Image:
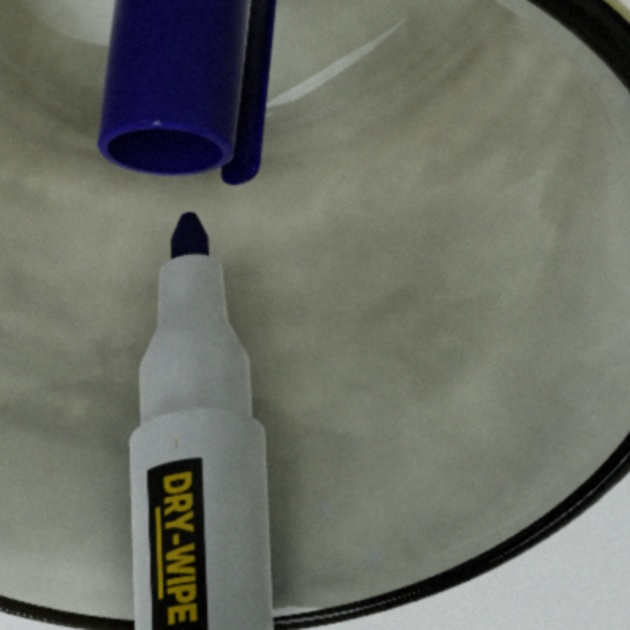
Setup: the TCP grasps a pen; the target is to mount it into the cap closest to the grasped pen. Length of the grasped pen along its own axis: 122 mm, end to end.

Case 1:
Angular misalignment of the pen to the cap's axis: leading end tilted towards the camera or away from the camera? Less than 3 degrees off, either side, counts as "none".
away

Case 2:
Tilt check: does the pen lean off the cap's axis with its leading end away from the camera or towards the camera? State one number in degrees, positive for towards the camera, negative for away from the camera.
-13

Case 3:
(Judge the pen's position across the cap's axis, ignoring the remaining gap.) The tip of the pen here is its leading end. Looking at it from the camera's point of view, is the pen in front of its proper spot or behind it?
behind

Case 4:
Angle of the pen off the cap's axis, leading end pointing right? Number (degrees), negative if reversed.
-8

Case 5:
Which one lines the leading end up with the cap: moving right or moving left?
left

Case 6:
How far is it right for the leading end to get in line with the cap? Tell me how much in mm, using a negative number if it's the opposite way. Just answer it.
-3.6
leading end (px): (188, 213)
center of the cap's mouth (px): (164, 151)
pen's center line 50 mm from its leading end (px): (203, 618)
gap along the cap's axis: 5.3 mm
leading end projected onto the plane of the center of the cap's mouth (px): (193, 168)
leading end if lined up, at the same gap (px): (159, 197)
